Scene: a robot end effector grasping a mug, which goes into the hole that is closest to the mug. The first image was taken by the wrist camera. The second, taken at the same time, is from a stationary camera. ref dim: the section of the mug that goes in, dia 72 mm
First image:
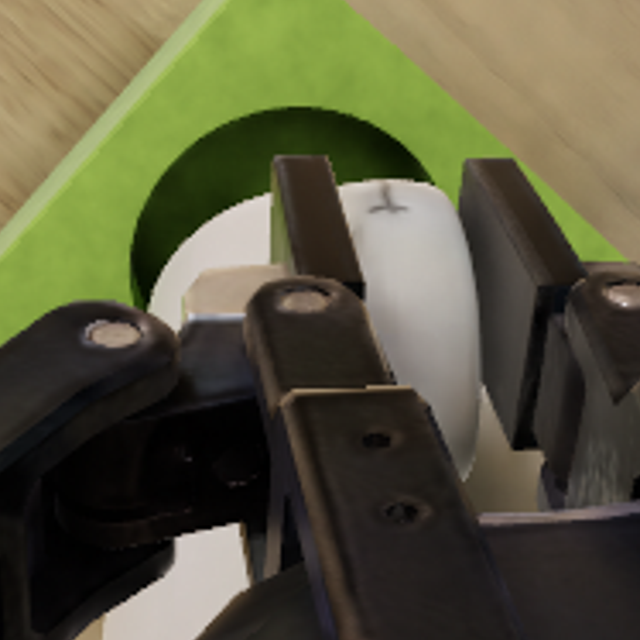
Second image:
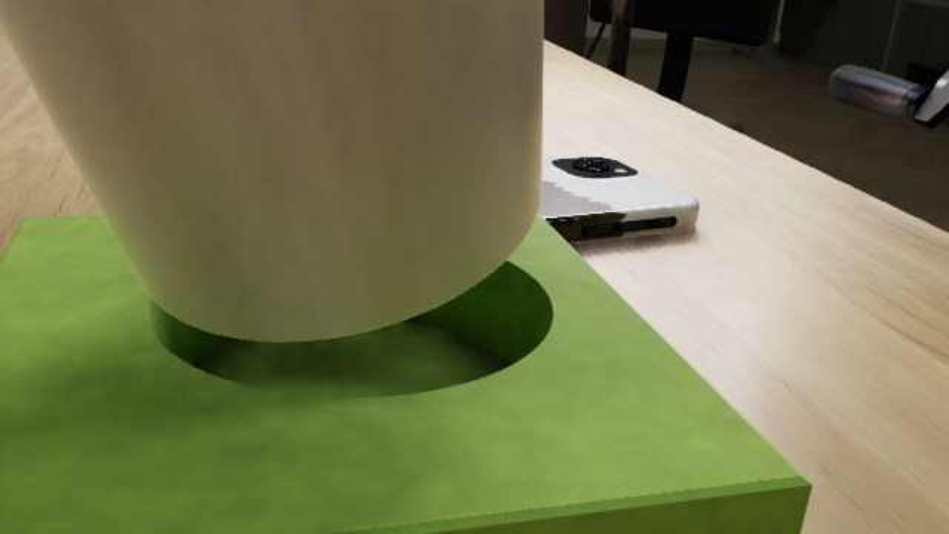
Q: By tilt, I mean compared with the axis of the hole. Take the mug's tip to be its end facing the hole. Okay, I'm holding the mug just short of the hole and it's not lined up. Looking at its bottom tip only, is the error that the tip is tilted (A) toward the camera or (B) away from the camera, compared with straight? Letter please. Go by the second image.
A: B

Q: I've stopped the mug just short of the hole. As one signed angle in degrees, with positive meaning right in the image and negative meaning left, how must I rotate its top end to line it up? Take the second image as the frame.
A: 12°

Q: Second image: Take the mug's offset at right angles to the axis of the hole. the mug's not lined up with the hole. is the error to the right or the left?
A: to the left

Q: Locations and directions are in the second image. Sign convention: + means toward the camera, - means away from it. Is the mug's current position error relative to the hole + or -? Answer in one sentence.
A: The error is +.

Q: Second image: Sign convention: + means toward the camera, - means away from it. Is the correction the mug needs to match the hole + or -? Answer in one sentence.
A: The correction is -.
